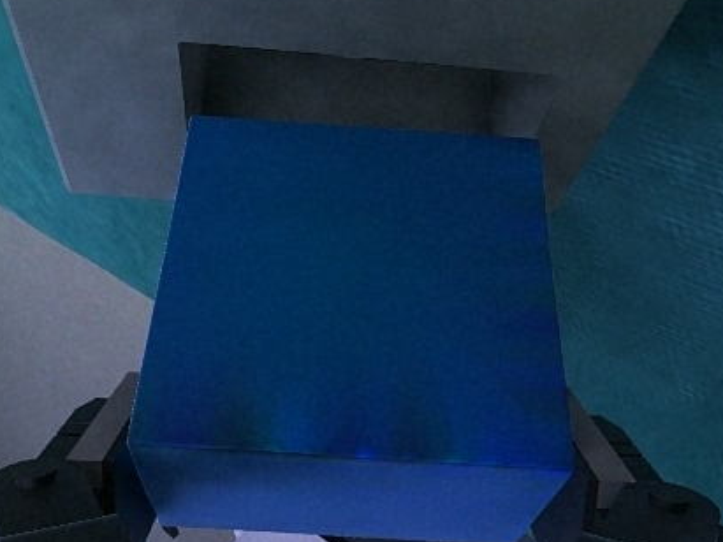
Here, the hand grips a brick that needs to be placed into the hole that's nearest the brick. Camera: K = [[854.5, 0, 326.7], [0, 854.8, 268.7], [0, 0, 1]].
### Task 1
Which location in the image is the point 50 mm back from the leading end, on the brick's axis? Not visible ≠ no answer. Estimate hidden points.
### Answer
(351, 427)
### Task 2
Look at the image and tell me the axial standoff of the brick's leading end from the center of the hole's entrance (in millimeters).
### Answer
10.0 mm
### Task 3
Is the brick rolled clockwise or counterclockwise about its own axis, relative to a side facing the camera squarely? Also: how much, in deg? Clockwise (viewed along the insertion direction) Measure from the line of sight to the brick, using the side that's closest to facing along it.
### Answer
Clockwise, 4°
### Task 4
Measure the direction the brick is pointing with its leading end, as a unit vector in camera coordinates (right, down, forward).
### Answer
[0.04, -0.83, 0.55]
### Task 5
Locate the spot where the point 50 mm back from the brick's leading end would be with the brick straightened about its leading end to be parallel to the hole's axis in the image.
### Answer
(352, 438)
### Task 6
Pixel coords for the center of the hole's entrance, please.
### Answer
(359, 132)
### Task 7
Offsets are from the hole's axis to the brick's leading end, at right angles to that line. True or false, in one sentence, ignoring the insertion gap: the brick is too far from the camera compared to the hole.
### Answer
True, it is too far from the camera.
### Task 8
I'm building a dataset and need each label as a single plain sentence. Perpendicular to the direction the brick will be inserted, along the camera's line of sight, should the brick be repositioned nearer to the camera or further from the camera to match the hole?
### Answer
It should be repositioned nearer to the camera.
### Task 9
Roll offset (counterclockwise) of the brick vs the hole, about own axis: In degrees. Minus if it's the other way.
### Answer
2
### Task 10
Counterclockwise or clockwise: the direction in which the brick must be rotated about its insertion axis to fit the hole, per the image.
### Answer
clockwise
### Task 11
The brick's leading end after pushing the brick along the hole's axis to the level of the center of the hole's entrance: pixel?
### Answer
(359, 150)
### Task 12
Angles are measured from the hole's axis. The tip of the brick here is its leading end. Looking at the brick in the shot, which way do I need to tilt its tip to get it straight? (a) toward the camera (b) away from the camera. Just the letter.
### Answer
a
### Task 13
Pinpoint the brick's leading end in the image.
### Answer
(358, 191)
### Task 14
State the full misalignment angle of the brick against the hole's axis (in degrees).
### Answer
6°
